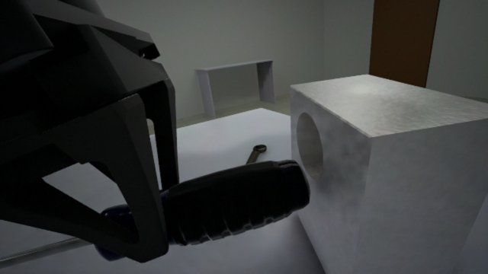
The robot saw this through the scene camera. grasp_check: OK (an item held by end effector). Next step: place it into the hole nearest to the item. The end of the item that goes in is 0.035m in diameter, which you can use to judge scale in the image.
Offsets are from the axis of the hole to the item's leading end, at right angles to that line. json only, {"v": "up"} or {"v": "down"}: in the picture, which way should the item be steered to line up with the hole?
{"v": "up"}
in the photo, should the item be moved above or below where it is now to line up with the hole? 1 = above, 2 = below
1
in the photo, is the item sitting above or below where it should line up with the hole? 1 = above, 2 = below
2
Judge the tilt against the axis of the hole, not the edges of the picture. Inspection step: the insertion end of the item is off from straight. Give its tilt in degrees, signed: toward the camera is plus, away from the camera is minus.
4°
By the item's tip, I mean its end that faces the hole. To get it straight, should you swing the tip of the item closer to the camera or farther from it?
farther
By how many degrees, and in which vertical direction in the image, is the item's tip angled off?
6° up
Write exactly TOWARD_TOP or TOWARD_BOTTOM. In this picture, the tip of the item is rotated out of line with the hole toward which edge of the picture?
TOWARD_TOP
